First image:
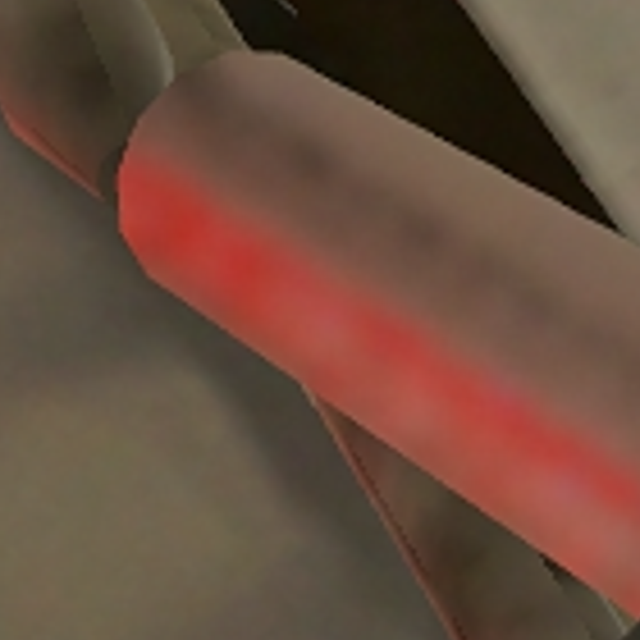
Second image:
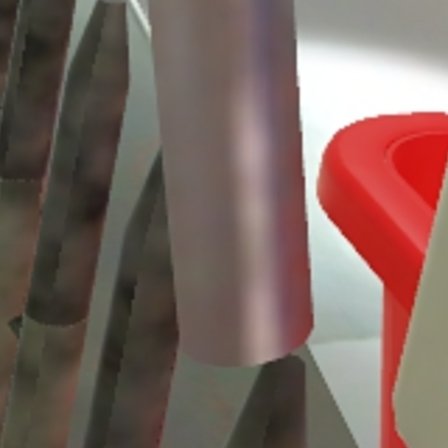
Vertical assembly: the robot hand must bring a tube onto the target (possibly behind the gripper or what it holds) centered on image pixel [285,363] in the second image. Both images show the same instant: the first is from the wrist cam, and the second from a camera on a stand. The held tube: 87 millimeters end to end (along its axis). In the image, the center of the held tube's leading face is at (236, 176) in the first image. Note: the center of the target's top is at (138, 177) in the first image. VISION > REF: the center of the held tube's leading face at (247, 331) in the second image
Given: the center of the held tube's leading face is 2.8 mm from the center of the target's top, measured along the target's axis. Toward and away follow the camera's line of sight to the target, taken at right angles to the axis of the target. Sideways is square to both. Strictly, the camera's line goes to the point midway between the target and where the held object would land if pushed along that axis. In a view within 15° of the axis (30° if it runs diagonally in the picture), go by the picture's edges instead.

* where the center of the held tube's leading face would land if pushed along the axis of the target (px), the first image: (221, 151)
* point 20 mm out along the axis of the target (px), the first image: (250, 379)
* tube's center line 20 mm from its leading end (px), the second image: (232, 138)
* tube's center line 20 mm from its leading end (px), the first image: (456, 312)
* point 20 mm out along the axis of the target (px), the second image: (326, 173)
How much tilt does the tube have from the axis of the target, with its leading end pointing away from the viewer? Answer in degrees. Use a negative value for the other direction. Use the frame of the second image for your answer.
3
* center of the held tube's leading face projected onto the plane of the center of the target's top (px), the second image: (241, 356)
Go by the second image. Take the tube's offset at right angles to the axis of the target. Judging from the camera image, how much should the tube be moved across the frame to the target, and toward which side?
4.0 mm toward the right
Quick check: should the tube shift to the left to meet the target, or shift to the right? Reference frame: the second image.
It should shift to the right.
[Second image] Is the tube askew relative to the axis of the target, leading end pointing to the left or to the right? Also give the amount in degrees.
14 degrees right
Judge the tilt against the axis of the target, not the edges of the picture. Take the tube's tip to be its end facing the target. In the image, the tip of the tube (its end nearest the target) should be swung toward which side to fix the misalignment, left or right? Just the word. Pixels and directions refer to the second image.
left
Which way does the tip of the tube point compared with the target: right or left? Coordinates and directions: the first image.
Left
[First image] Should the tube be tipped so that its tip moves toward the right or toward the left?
Its tip should move toward the right.
